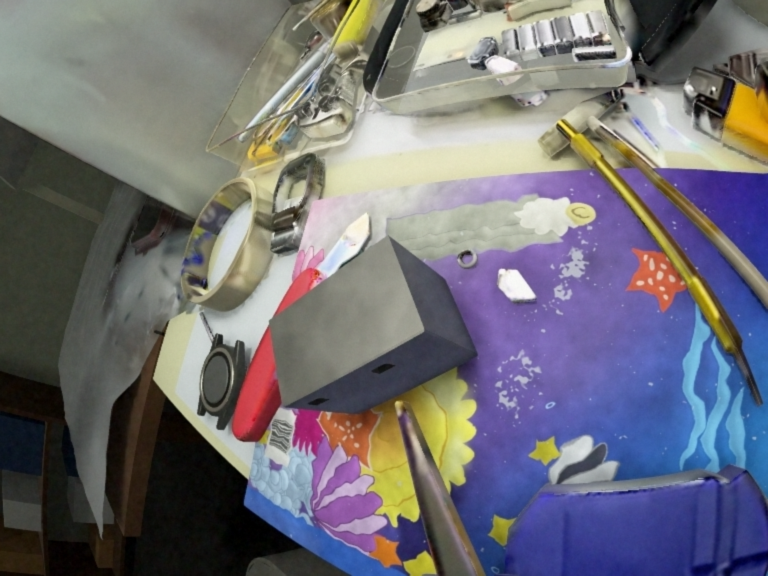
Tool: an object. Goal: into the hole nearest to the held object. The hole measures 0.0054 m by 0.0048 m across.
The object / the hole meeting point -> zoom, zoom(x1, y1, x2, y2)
zoom(270, 280, 500, 510)
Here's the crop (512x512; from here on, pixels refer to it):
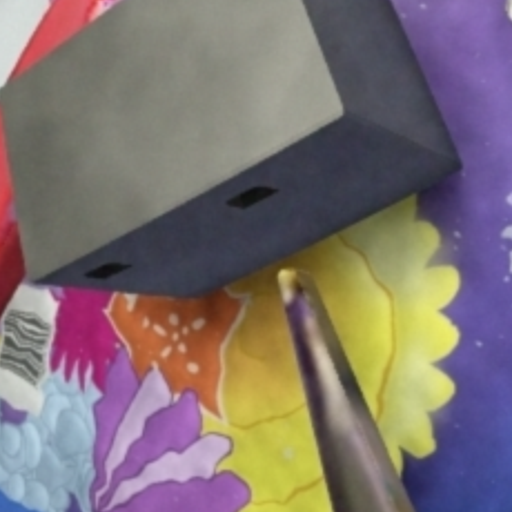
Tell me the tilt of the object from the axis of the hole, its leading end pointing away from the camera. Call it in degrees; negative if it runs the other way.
11
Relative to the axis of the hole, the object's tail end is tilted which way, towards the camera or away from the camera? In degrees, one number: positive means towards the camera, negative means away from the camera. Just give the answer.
11
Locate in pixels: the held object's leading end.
[290, 269]
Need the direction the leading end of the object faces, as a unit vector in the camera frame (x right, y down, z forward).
[-0.27, -0.69, 0.67]
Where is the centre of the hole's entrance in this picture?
[250, 197]
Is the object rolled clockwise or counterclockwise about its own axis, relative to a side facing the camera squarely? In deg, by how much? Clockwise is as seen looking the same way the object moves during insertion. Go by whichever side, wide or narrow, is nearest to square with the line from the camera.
30° counterclockwise
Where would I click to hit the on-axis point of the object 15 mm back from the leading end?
[334, 395]
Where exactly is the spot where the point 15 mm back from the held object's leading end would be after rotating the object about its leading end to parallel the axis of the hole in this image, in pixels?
[332, 401]
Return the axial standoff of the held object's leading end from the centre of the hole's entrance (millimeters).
11
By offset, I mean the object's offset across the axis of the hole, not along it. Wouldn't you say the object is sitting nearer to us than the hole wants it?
Yes
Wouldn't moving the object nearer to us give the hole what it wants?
No
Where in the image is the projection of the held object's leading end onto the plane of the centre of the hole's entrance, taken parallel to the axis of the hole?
[261, 179]
